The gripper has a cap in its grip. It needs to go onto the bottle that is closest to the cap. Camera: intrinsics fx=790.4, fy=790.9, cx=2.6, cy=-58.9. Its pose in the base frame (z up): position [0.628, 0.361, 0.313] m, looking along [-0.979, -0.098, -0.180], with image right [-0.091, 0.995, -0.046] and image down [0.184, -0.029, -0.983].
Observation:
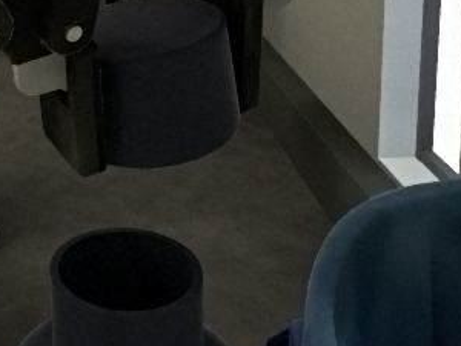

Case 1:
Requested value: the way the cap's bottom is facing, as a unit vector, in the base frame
[-0.07, 0.15, -0.99]

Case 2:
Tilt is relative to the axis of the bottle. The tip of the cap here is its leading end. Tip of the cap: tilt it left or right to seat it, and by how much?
Left by 9°

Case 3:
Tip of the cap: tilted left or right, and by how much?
Right by 9°

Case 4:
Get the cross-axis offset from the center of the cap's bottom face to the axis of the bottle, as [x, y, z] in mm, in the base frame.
[20.0, -9.7, 0.0]

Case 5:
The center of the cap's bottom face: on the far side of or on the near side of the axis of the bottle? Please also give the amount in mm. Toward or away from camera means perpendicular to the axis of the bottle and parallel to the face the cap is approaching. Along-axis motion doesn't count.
20.7 mm to the far side

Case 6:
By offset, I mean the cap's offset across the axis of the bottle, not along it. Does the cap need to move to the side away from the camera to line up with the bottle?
No

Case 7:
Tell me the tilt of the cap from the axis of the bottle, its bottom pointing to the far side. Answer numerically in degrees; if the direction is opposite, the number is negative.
+5

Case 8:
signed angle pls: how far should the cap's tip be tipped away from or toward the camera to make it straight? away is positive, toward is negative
-5°

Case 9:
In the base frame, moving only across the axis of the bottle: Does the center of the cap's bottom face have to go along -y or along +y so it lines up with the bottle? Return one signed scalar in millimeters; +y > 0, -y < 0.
-9.7

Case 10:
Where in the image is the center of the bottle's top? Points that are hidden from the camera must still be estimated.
(125, 267)

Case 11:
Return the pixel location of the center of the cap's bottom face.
(156, 126)

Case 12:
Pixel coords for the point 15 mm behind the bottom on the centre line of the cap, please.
(146, 73)

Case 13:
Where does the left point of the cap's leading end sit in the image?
(75, 135)

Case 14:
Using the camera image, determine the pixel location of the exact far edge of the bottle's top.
(125, 227)

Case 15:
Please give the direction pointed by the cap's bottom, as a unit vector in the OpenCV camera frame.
[0.21, 0.95, 0.23]

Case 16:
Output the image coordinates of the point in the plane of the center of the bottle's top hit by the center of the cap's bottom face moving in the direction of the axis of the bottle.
(157, 223)

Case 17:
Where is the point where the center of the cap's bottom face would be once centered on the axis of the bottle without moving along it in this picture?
(122, 161)

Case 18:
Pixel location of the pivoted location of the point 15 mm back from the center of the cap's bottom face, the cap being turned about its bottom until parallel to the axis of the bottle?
(155, 70)
